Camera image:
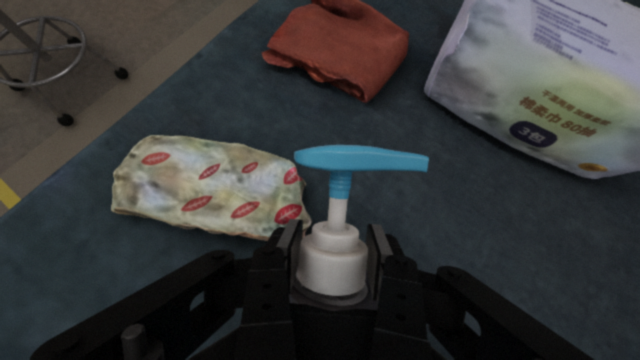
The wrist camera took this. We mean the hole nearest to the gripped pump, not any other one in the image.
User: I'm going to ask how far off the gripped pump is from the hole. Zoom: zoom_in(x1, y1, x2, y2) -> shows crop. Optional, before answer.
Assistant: zoom_in(210, 80, 490, 360)
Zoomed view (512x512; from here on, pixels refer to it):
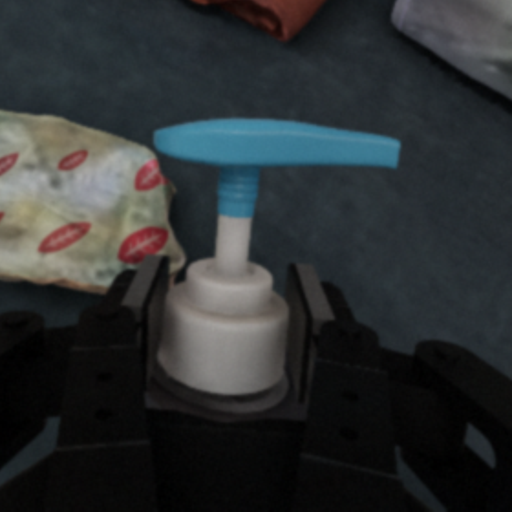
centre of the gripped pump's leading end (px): [221, 359]
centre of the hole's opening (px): [216, 364]
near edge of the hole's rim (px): [208, 399]
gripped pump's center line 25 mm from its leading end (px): [229, 276]
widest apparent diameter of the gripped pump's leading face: 125 px
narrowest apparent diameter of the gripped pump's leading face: 61 px
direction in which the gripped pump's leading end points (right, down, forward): [-0.08, 0.98, 0.15]
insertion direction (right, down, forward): [-0.20, 0.96, 0.20]
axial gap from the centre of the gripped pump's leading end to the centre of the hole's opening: 5.3 mm
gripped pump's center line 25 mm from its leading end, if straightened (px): [240, 279]
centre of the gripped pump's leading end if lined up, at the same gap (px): [220, 348]
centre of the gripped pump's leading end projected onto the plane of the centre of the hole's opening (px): [217, 376]

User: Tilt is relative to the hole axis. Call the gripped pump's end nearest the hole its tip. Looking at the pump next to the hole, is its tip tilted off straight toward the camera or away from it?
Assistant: Its tip is tilted off toward the camera.

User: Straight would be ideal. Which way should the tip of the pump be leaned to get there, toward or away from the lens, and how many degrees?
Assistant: Away from the lens, 2°

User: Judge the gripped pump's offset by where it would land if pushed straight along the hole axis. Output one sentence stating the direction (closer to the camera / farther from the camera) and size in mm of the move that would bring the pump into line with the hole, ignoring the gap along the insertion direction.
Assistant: Move it 6.2 mm farther from the camera.

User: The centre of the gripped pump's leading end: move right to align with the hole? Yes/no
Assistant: no
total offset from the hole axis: 6.3 mm
